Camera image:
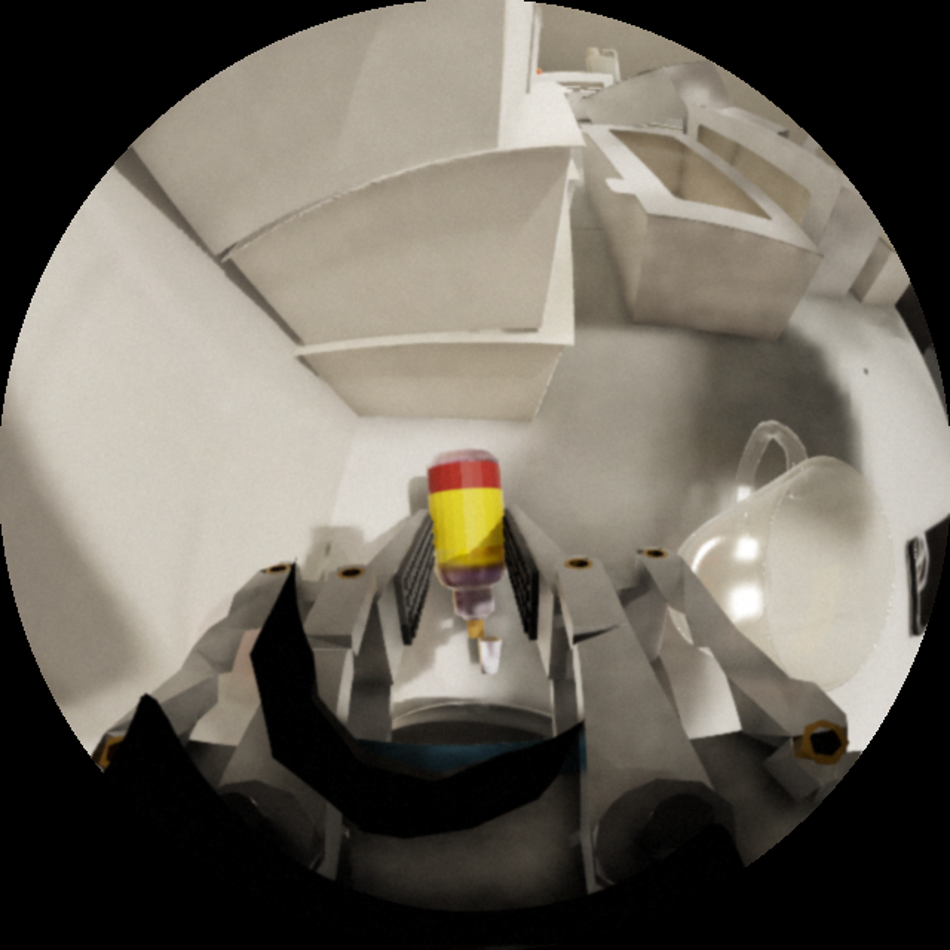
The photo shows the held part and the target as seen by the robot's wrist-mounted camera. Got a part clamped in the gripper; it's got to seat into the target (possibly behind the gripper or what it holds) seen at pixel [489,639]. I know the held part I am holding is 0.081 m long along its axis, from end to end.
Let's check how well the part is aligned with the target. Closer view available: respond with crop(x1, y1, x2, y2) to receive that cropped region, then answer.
crop(390, 530, 540, 680)
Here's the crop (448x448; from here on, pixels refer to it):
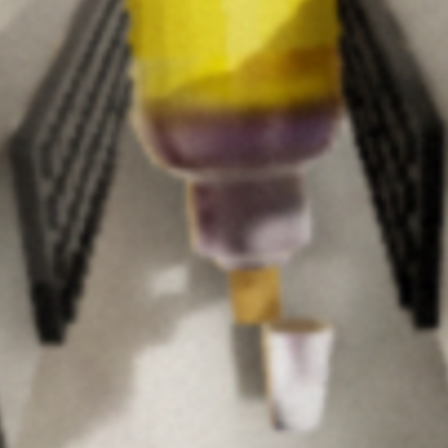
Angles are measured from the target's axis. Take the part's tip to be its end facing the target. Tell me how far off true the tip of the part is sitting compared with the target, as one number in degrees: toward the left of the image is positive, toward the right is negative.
-5°
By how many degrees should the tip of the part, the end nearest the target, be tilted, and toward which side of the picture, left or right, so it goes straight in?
5° to the left
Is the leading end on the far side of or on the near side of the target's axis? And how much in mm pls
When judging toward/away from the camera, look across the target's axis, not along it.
Hard to tell from this view: probably between 11 mm to the near side and 1 mm to the far side. I'd look again from closer, or from another side.
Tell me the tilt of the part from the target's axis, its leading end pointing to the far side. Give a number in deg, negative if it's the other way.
5
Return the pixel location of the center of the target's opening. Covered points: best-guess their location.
(297, 326)
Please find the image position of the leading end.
(257, 315)
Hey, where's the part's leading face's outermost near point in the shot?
(257, 323)
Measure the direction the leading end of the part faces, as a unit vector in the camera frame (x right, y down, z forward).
[0.08, 0.98, -0.18]
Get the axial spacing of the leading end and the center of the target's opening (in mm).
2
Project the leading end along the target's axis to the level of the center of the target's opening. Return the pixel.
(257, 331)
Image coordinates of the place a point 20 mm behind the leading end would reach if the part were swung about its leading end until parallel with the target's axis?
(259, 185)
